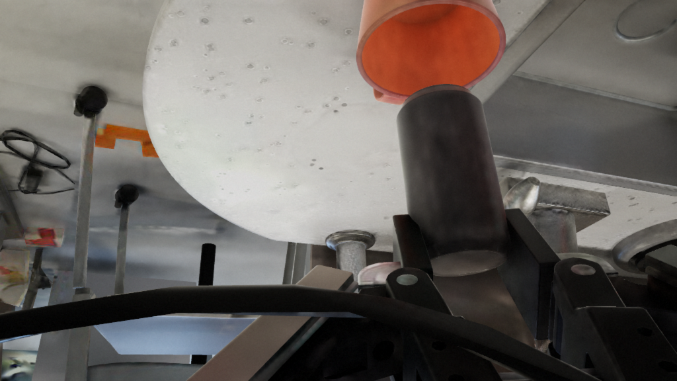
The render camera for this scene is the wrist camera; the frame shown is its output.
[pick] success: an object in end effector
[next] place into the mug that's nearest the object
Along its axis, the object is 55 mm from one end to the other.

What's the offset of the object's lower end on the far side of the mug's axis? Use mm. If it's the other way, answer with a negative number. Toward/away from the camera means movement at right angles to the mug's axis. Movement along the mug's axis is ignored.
-16.9
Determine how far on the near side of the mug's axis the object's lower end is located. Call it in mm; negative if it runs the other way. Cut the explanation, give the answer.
16.9
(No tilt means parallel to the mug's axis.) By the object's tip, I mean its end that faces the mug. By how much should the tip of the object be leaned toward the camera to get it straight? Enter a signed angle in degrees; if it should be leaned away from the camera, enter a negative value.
-1.5°
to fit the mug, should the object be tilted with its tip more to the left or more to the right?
right
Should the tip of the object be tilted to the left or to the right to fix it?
The tip should be tilted to the right.
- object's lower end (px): (437, 105)
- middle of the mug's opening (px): (430, 56)
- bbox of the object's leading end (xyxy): [399, 82, 475, 126]
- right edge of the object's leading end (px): (475, 98)
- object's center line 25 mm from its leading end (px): (448, 172)
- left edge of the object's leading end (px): (400, 112)
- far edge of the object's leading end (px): (439, 125)
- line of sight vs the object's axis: 56.6°
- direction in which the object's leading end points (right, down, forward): [-0.06, -0.90, 0.44]
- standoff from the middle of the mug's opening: 35.2 mm
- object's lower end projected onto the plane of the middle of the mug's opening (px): (426, 25)
